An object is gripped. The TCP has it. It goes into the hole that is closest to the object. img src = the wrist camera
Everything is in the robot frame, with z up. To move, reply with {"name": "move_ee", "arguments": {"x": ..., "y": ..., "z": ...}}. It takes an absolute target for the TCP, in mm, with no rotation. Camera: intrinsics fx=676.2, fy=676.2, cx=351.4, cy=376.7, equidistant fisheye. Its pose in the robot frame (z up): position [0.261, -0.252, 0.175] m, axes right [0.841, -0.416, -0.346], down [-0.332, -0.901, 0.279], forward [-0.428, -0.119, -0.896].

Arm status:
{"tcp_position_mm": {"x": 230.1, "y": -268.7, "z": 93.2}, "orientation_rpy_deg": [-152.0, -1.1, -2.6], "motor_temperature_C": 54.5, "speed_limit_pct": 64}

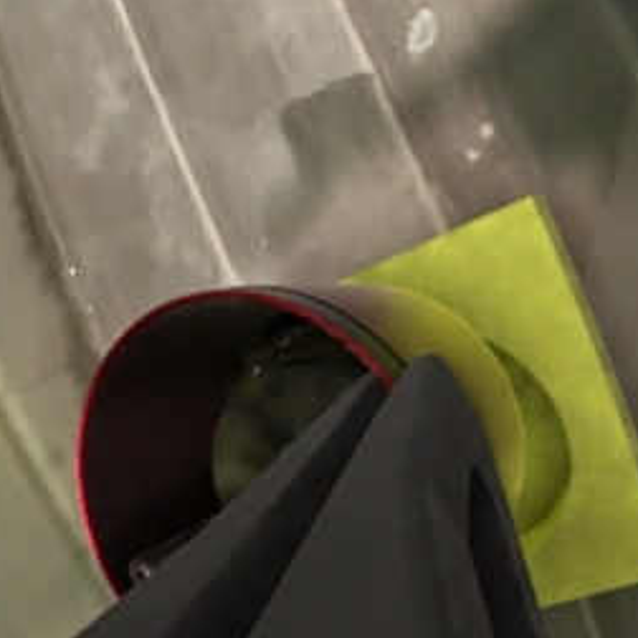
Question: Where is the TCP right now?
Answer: {"x": 230.1, "y": -268.7, "z": 93.2}
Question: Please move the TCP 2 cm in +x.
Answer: {"name": "move_ee", "arguments": {"x": 250.1, "y": -268.7, "z": 93.2}}
